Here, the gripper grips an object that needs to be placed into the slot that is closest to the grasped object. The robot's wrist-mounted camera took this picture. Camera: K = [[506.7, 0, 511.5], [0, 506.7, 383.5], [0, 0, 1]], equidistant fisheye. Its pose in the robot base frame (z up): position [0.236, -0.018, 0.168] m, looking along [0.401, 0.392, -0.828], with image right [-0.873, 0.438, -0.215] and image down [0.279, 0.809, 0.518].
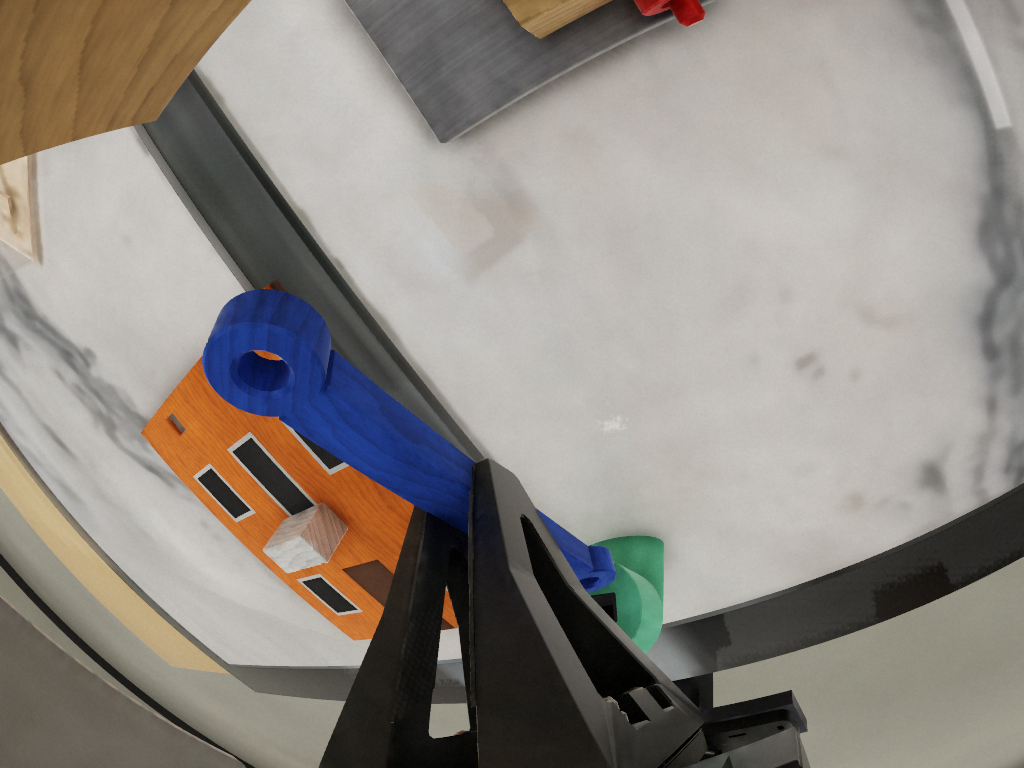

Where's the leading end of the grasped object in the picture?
(595, 578)
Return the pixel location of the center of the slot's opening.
(585, 611)
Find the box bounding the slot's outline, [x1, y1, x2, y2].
[558, 594, 613, 627]
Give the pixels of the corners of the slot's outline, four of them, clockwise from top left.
(558, 601), (611, 594), (613, 621), (559, 627)
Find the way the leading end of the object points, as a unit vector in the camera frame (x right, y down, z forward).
[0.51, 0.54, 0.67]
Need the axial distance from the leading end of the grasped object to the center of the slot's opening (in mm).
9.9
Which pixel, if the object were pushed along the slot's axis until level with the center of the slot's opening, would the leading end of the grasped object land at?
(603, 581)
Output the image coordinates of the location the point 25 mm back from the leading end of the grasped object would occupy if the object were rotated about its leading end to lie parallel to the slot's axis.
(568, 567)
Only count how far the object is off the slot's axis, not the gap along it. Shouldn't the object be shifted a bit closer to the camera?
No
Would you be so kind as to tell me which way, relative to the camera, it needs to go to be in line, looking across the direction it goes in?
Away from the camera
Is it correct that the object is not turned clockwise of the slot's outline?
Yes
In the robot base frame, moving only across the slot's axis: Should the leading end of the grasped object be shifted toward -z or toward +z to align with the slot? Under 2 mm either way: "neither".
+z
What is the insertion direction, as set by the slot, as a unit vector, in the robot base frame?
[0.00, 0.88, -0.47]
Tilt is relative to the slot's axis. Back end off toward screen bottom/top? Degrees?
Toward screen top, 4.1°
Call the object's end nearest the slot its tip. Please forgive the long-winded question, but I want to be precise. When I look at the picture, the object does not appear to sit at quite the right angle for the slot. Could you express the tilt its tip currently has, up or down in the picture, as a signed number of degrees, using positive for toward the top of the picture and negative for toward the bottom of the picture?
-4.1°
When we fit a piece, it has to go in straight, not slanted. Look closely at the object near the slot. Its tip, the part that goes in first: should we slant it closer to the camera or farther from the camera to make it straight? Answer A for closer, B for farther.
B
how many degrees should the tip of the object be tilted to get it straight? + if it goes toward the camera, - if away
-3.7°
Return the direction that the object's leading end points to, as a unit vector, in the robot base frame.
[-0.03, 0.92, -0.39]
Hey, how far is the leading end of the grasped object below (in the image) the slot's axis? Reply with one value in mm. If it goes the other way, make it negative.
-13.4
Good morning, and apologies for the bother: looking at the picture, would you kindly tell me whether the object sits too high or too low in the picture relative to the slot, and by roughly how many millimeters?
Too high, by 13.4 mm
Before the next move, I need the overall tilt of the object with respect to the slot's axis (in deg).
5.5
